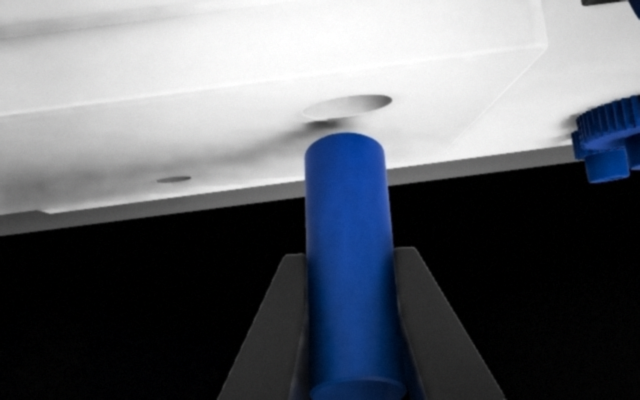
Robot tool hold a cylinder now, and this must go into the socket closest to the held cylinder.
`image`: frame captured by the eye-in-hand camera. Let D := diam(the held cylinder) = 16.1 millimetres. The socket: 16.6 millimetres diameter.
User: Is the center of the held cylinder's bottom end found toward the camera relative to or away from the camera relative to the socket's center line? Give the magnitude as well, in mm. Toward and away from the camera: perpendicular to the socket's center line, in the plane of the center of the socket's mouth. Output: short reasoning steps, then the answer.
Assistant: Leading end at (344, 155), socket at (347, 107)
Gap along the axis ≈ 7.1 mm
Pushed straight in, it lands at (339, 121)
Its miss has a component of 12.4 px away from the camera
Scale that way ≈ 1.09 px/mm
Offset = 12.4 / 1.09 = 11.4 mm
Final answer: away, 11.4 mm
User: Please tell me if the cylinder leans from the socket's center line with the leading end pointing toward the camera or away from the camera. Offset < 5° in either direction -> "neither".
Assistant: away
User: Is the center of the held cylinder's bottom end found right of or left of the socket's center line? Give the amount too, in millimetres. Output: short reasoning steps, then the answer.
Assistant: Leading end at (344, 155), socket at (347, 107)
Gap along the axis ≈ 7.1 mm
Pushed straight in, it lands at (339, 121)
Its miss has a component of 9.4 px left
Scale that way ≈ 5.13 px/mm
Offset = 9.4 / 5.13 = 1.8 mm
Final answer: left, 1.8 mm
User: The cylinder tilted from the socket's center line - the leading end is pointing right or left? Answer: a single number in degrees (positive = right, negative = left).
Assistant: 4
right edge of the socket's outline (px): (391, 101)
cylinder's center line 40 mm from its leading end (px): (355, 342)
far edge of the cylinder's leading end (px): (346, 178)
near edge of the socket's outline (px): (345, 97)
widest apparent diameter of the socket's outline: 90 px
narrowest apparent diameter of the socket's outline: 20 px
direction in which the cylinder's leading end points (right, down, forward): [-0.03, -0.84, 0.55]
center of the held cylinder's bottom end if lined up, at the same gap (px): (352, 144)
